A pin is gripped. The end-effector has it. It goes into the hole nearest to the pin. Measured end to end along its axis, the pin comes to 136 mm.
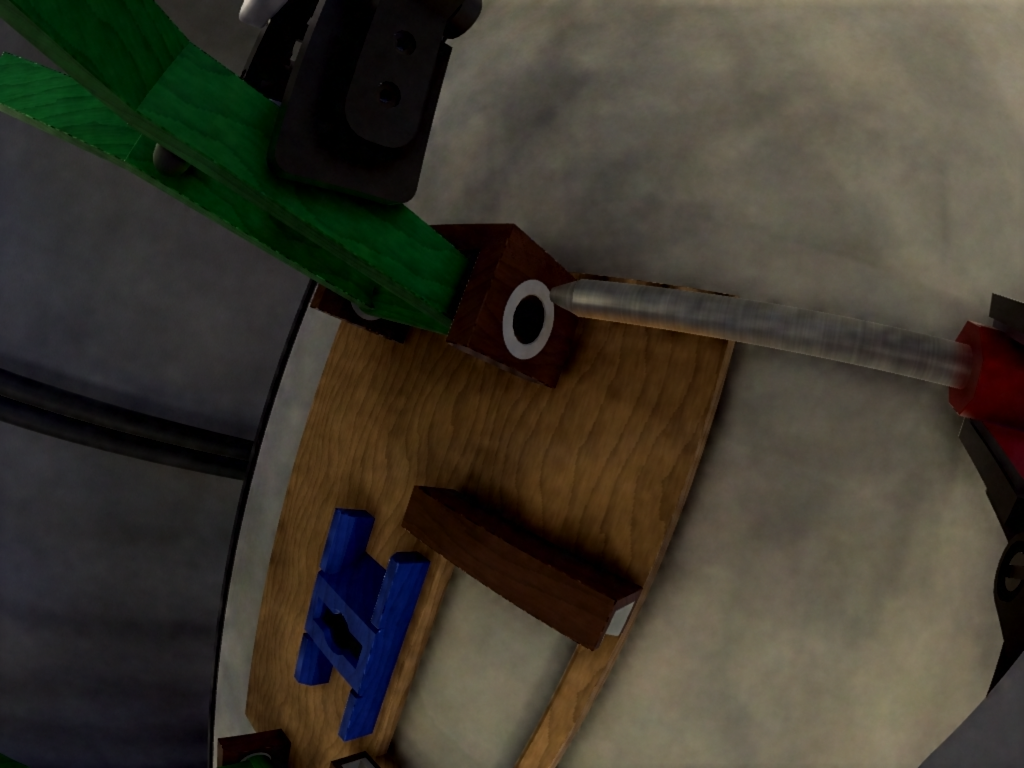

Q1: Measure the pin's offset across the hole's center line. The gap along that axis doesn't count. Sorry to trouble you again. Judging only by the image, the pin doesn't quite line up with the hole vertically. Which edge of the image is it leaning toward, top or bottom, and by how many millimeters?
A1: Top, 7.2 mm

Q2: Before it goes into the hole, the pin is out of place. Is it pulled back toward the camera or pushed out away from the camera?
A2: Pulled back

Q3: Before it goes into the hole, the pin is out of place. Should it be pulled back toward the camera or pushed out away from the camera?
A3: Pushed out

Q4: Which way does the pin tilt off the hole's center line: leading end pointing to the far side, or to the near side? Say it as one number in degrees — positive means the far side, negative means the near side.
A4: -6.4

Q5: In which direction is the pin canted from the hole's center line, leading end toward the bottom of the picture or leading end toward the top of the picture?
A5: down

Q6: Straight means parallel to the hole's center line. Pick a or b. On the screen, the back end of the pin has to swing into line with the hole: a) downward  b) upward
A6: a
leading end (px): [552, 294]
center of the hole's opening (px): [529, 319]
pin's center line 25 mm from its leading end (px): [650, 306]
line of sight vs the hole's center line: 52.3 deg
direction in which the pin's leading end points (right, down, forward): [-0.83, -0.19, 0.53]
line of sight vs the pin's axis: 61.1 deg
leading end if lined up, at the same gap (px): [553, 324]
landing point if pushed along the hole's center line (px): [527, 291]
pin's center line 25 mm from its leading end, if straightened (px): [645, 309]
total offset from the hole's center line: 7.6 mm
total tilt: 6.7 deg
